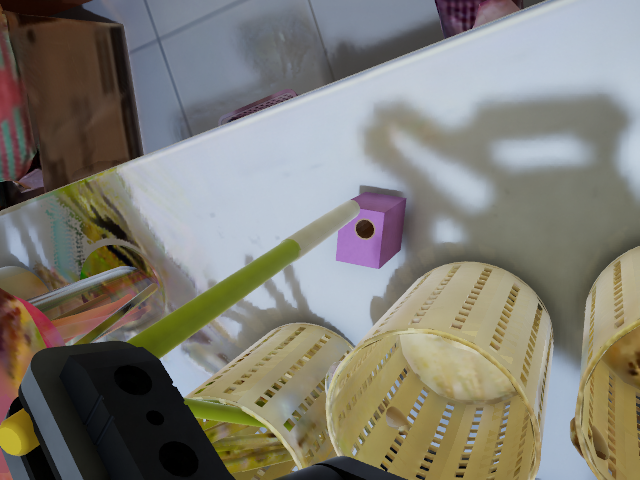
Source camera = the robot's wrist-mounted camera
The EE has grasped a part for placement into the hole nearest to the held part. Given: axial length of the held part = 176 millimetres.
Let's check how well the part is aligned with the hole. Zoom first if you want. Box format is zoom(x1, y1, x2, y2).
zoom(270, 100, 450, 280)
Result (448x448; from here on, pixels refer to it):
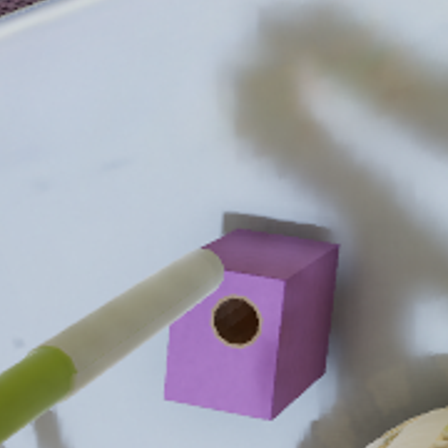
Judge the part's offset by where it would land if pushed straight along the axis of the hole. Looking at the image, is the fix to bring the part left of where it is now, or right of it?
The fix is to bring it left.
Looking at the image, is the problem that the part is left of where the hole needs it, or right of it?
It's right of it.
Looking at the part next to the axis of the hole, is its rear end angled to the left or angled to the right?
right
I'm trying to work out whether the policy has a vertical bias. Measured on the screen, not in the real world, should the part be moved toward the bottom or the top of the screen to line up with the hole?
Bottom
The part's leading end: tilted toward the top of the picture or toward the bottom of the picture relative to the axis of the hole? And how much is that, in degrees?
1° up
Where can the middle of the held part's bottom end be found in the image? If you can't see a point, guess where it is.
(205, 268)
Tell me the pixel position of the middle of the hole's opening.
(236, 321)
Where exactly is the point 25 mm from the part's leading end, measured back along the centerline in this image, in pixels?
(151, 305)
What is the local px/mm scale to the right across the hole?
5.0
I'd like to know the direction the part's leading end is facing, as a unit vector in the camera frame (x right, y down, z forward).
[0.36, -0.26, 0.90]
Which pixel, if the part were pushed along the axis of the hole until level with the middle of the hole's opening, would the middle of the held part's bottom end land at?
(291, 220)
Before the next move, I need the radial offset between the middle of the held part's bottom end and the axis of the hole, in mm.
22.6
